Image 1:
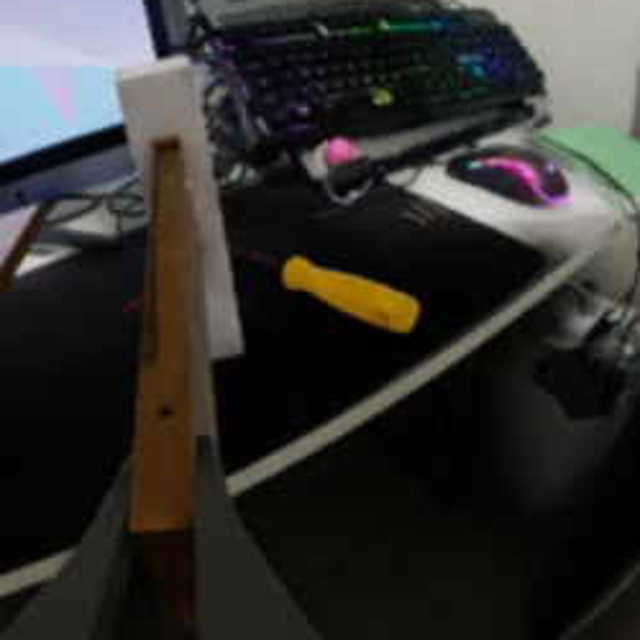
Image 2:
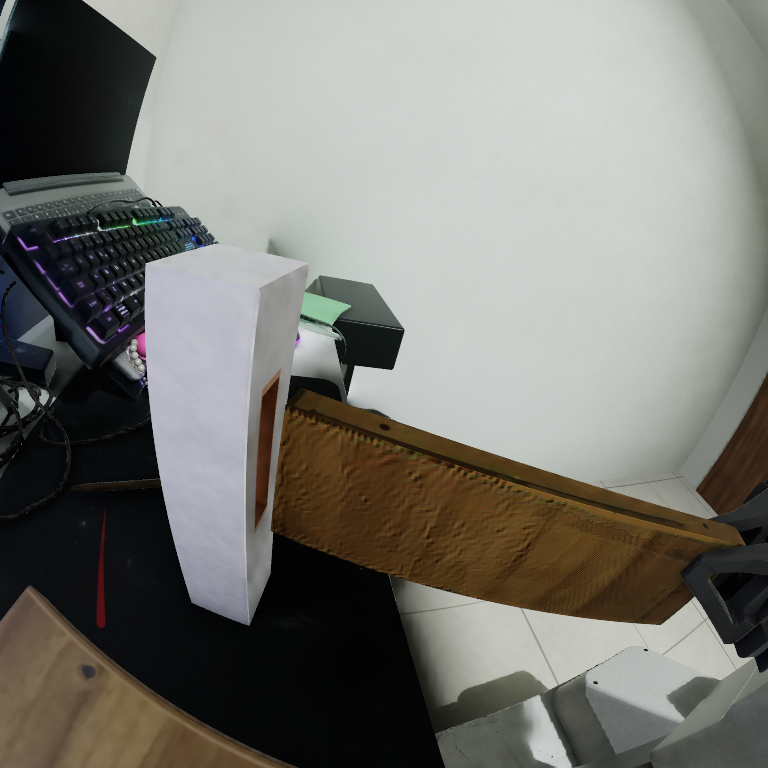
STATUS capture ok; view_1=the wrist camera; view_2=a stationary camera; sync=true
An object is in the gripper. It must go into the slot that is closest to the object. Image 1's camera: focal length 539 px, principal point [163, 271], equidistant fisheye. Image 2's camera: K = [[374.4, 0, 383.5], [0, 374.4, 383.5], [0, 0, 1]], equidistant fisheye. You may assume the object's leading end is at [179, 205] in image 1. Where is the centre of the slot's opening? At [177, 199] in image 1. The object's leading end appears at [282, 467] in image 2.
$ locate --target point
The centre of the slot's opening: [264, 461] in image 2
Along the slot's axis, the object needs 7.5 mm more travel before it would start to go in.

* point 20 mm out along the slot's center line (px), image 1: [181, 215]
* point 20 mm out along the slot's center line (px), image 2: [314, 477]
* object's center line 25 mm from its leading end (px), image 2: [344, 491]
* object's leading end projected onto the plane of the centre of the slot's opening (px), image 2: [264, 461]
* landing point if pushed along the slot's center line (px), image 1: [177, 199]

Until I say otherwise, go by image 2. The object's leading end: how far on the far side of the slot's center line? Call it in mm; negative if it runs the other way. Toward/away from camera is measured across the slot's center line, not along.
+0.1

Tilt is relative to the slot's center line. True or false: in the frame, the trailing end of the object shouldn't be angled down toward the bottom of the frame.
True

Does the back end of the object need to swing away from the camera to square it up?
Yes

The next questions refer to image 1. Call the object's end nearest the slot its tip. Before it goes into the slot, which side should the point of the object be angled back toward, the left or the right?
It should be angled back toward the left.

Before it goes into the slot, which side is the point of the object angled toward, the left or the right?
It's angled toward the right.

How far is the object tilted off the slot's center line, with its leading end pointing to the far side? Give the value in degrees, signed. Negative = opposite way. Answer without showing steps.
-1
